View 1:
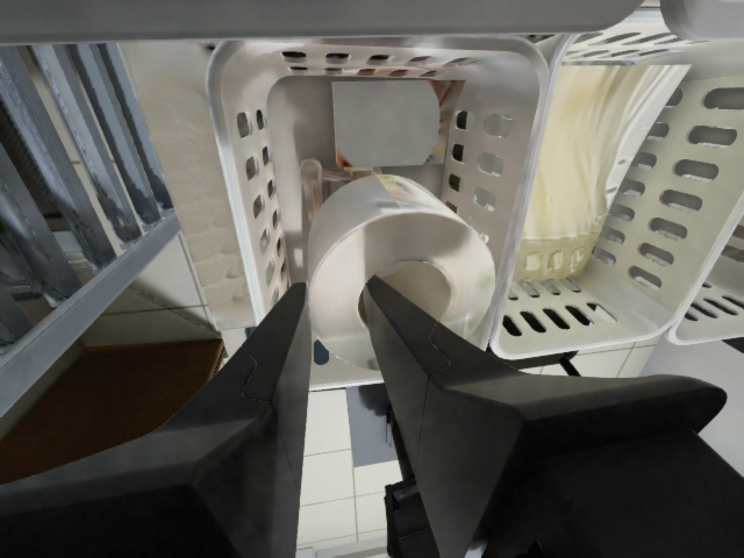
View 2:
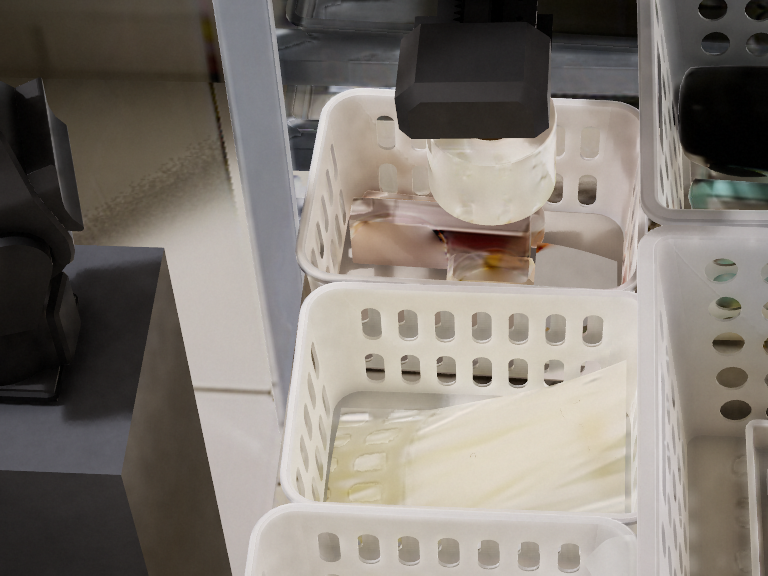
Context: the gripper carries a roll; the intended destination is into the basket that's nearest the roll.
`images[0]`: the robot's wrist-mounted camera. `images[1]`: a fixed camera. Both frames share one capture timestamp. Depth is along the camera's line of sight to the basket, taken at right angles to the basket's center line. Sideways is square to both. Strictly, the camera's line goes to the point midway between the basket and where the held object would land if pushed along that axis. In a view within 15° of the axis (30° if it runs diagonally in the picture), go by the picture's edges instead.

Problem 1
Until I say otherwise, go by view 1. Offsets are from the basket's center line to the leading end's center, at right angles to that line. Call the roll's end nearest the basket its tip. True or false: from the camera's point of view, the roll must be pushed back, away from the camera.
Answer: True
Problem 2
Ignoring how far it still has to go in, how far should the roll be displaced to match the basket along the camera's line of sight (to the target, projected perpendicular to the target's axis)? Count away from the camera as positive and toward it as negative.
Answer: +8 mm
